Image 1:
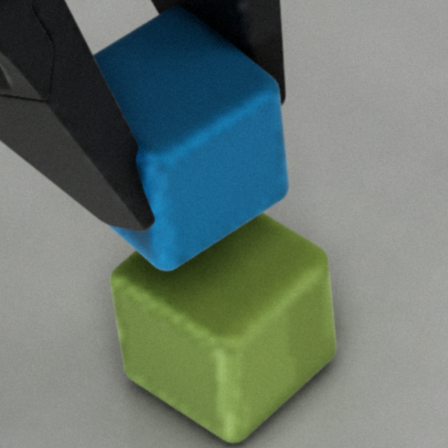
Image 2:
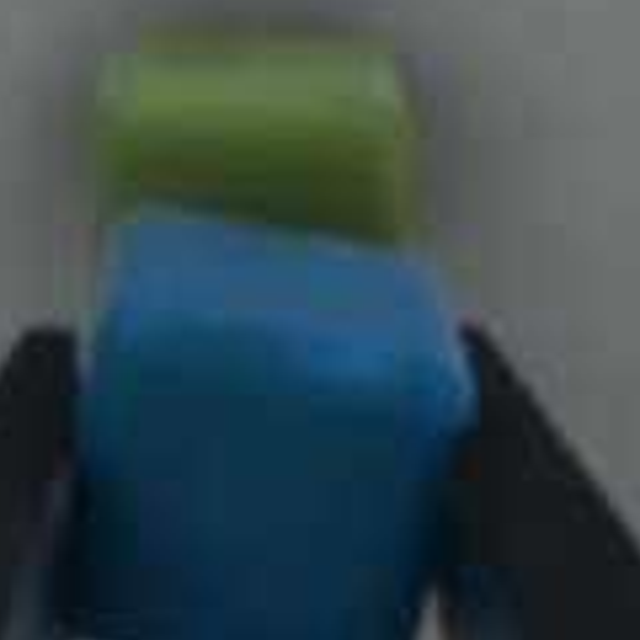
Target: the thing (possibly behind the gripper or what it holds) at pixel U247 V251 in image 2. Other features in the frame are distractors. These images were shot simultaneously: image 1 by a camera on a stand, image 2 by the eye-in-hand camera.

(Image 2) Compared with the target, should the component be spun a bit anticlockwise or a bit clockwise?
anticlockwise
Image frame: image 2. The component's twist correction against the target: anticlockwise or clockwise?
The twist correction is anticlockwise.
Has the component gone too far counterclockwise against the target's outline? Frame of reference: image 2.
No
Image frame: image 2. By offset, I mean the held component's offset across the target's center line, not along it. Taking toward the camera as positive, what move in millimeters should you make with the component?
6.4 mm
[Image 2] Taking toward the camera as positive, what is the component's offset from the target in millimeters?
-6.4 mm
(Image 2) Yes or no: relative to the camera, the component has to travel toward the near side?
Yes
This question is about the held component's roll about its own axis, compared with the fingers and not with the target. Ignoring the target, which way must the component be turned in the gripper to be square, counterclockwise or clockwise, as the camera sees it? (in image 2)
It must be turned counterclockwise in the gripper.
